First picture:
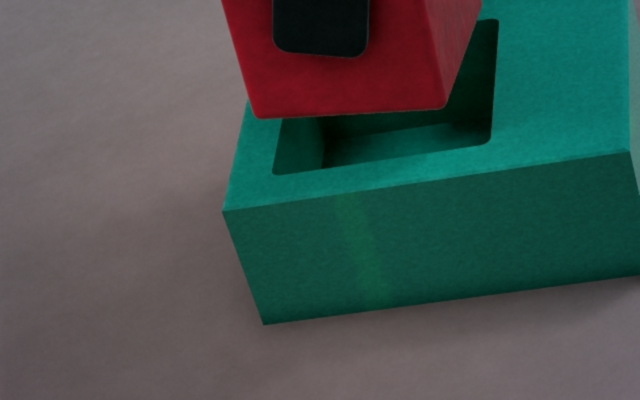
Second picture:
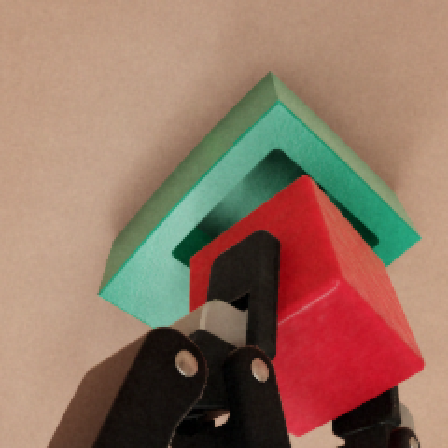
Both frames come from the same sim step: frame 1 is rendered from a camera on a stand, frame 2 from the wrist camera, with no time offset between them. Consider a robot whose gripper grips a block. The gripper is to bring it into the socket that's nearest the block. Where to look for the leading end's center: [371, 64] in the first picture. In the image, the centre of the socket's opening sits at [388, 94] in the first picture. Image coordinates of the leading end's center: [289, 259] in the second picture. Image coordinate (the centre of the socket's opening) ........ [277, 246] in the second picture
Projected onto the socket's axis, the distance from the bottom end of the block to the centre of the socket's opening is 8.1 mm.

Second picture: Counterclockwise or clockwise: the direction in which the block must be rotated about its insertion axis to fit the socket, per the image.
counterclockwise

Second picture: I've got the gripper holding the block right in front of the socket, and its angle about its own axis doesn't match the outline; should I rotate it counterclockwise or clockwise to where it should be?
Rotate it 7.5° counterclockwise.

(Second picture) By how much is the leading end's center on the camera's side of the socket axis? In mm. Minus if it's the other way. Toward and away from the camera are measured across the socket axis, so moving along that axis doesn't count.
-0.4

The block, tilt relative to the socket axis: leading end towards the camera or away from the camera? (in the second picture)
towards

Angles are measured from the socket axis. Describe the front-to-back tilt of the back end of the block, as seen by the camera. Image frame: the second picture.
Leaning away from the camera
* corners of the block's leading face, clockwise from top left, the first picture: [303, 20], [484, 7], [446, 112], [253, 123]
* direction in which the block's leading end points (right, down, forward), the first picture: [0.22, 0.82, 0.53]
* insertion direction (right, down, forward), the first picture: [0.26, 0.78, 0.57]
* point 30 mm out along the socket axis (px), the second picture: [286, 301]
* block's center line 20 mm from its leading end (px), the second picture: [298, 299]
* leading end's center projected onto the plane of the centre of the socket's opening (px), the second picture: [286, 246]
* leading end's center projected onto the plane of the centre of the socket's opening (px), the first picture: [379, 90]
